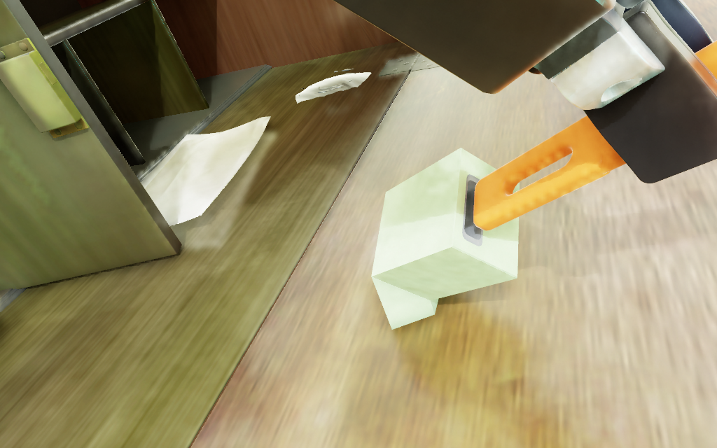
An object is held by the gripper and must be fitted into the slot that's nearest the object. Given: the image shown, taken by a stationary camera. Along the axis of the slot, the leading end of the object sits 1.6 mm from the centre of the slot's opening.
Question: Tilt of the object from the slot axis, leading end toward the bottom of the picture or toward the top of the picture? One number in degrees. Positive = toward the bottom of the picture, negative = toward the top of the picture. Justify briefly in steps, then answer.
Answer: Leading end at (478, 207)
30 mm back along its center line: (547, 170)
If it were straight, that would be at (550, 176)
The difference has a component of 7.0 px toward the top of the picture
At about 3.28 px/mm, that's 7.0 / 3.28 = 2.1 mm
Its back end leans asin(2.1 / 30) = 4° that way, so its leading end points toward the bottom of the picture
Final answer: 4
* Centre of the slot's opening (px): (474, 209)
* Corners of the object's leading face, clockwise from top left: (472, 183), (485, 190), (483, 233), (470, 226)
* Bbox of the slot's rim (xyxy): [463, 178, 484, 241]
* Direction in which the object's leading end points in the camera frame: [-0.52, 0.36, 0.78]
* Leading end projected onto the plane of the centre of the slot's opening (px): (474, 209)
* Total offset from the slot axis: 0.2 mm
